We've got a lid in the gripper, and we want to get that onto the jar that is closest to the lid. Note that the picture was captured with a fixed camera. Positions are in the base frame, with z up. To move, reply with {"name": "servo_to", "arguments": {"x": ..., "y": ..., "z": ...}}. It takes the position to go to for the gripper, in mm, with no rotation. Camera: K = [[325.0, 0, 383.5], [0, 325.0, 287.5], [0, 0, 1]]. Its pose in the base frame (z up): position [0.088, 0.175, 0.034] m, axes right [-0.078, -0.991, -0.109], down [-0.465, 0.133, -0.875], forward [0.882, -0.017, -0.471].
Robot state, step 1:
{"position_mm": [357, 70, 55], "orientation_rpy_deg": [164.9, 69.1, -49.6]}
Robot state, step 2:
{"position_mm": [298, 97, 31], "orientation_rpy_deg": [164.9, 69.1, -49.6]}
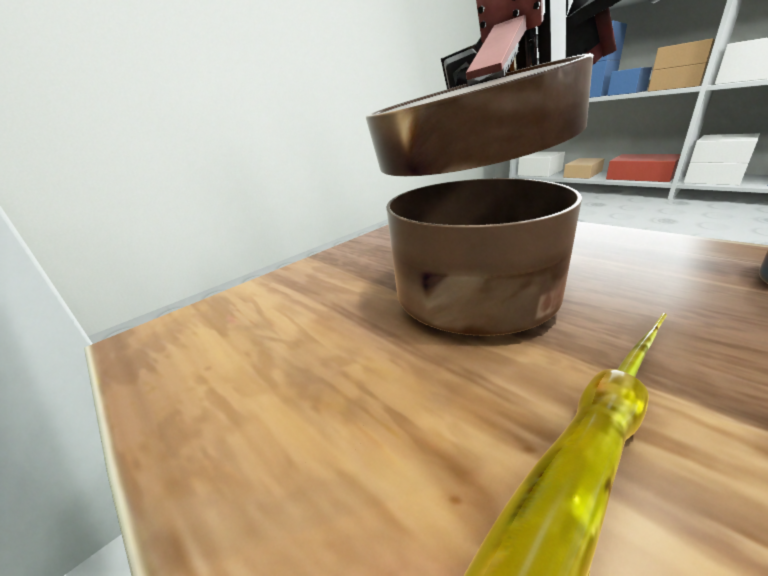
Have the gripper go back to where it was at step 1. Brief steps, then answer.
Now at [298, 97, 31]
Move by [59, -27, 24]
x: 298 + 59 = 357
y: 97 - 27 = 70
z: 31 + 24 = 55
So: {"name": "servo_to", "arguments": {"x": 357, "y": 70, "z": 55}}
